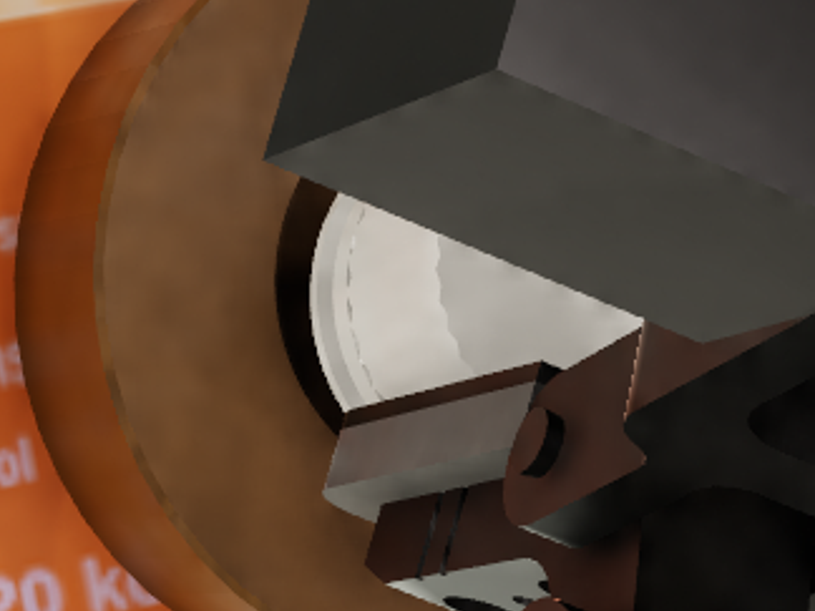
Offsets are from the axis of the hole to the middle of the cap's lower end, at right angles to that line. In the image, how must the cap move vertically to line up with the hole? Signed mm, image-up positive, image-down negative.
+1.9 mm
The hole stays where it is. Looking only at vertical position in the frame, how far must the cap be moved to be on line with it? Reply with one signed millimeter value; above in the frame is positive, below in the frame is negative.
+1.9 mm
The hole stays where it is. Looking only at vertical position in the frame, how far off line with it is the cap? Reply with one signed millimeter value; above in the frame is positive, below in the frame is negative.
-1.9 mm
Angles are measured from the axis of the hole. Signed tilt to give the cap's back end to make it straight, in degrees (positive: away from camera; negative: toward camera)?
-2.2°
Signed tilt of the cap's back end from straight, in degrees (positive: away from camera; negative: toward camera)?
+2.2°
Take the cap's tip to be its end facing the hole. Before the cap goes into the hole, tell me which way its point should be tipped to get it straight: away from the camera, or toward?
Away
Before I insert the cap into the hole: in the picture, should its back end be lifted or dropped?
Dropped
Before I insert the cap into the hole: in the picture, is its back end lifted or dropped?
Lifted
